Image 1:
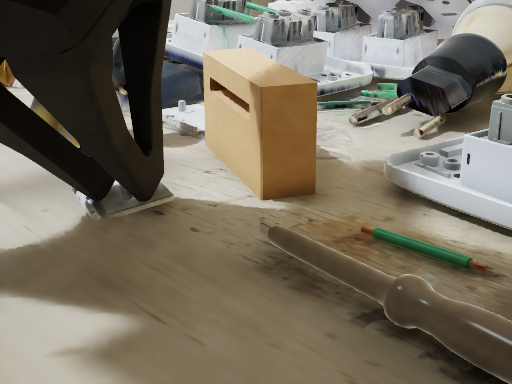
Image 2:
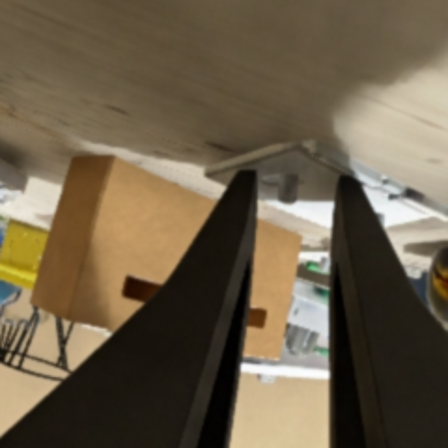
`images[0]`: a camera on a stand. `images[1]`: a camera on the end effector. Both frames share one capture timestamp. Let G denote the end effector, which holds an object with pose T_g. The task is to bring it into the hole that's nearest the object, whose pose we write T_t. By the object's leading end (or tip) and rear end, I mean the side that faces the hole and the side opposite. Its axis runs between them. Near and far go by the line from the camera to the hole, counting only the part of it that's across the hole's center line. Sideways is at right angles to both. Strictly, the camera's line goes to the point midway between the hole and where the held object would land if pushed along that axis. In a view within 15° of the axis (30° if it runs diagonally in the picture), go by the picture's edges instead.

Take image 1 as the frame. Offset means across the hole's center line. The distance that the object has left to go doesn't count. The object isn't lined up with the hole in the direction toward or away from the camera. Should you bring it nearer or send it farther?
Farther
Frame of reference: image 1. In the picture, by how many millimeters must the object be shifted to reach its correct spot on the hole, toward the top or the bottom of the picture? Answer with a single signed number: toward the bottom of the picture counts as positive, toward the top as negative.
-25.0 mm
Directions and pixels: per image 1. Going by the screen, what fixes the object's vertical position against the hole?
Bring it higher
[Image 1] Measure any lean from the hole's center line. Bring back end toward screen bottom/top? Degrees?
Toward screen top, 9°
